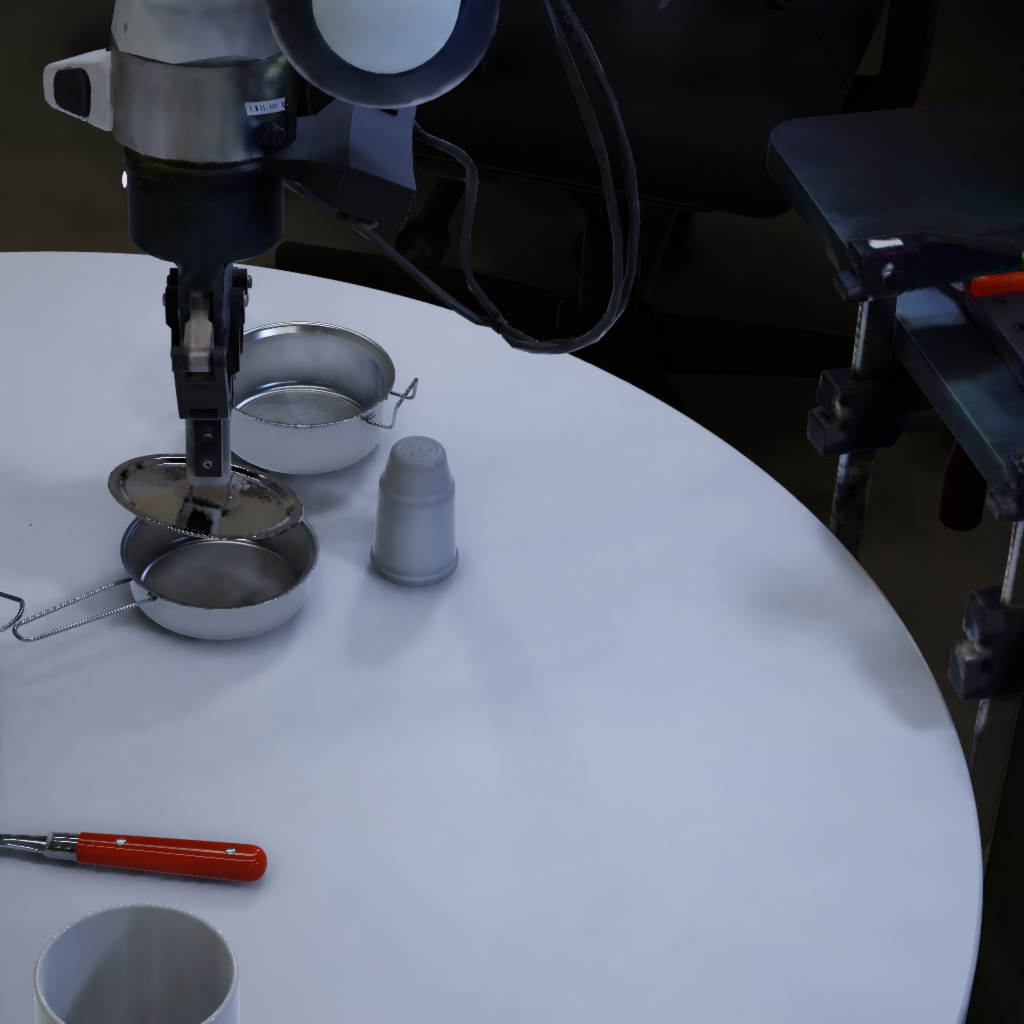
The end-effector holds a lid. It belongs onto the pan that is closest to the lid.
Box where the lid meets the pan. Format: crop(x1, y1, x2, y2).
crop(50, 380, 430, 760)
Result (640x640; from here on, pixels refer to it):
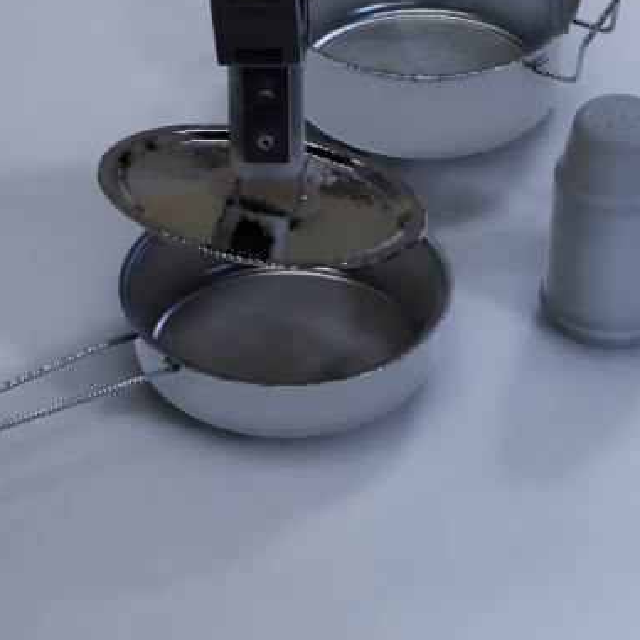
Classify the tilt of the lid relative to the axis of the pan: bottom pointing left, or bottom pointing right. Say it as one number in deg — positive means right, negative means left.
-9
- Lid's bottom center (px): x=265, y=197
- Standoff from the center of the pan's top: 22 mm
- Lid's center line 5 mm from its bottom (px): x=268, y=182
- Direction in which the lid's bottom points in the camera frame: [-0.19, 0.90, 0.39]
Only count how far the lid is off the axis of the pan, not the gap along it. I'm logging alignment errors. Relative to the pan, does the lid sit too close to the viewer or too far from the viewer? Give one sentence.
It sits too far from the viewer.
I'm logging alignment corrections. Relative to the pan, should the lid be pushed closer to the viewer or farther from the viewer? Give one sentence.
It should be pushed closer to the viewer.
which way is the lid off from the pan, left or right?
left
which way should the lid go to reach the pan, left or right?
right
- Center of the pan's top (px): x=286, y=282
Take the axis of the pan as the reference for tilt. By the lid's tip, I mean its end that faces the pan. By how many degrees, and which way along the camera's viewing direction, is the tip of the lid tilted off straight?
12° toward the camera
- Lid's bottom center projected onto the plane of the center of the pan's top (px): x=266, y=256
